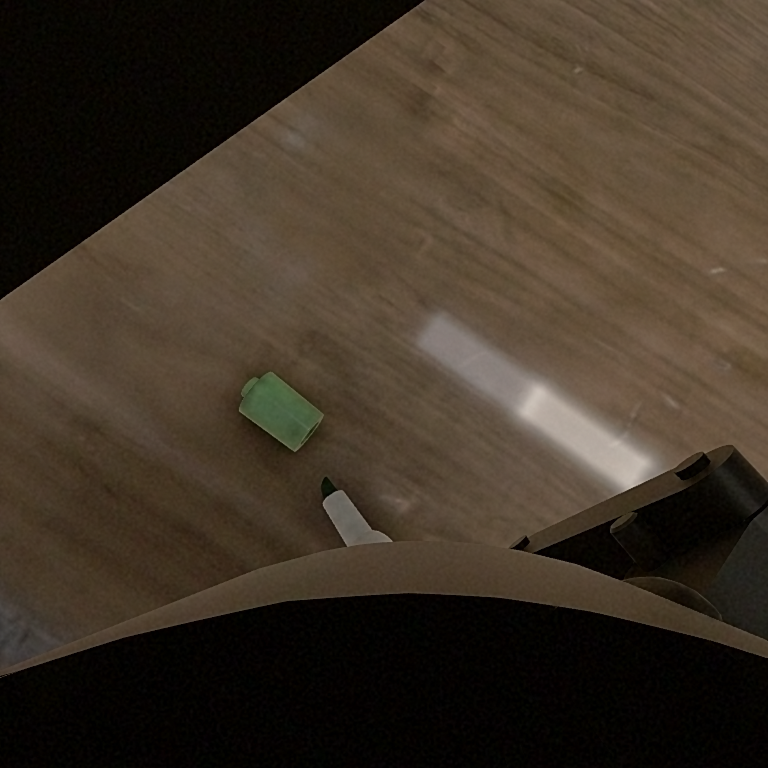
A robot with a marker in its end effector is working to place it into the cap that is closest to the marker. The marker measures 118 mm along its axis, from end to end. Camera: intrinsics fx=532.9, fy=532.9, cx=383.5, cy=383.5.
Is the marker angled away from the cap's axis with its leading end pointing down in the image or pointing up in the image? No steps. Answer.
Up

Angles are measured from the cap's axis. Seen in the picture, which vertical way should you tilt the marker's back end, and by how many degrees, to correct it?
Up, 16.7°

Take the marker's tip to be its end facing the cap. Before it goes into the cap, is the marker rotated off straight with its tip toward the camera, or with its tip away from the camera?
It's rotated with its tip away from the camera.

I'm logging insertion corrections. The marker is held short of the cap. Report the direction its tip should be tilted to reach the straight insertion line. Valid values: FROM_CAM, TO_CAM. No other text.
TO_CAM

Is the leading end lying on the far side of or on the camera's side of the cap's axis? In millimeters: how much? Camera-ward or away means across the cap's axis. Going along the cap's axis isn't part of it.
Unclear from this view: probably between 10.0 mm to the camera's side and 4.0 mm to the far side. A closer look or another angle would help.

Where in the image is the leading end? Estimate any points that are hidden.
(323, 479)

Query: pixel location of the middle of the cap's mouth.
(309, 433)

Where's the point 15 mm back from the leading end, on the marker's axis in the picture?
(348, 516)

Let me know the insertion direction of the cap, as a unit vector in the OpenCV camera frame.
[-0.79, -0.61, 0.04]

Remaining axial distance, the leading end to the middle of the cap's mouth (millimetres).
13.0 mm

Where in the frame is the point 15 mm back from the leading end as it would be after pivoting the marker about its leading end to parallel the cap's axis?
(359, 507)

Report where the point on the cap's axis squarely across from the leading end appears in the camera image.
(340, 456)

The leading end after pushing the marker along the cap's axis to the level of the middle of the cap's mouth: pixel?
(292, 455)

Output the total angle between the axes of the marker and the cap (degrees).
23.9°
